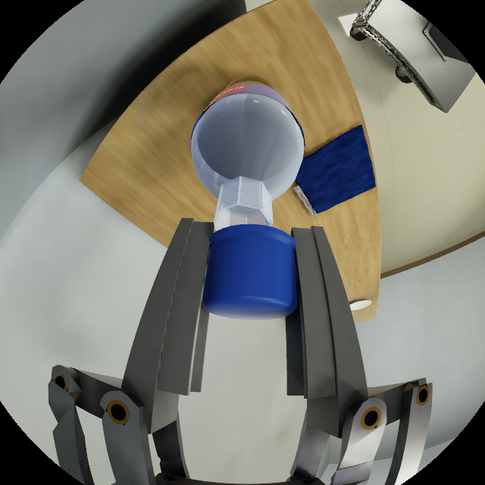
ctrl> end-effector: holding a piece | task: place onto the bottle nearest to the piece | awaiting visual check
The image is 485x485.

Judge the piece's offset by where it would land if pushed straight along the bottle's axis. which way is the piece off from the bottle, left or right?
right
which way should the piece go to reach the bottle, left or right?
left
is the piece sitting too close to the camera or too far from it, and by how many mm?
too close to the camera, 7.0 mm
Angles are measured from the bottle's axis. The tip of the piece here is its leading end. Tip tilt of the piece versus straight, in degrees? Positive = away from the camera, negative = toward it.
-6°
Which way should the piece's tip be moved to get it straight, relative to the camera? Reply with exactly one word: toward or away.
away
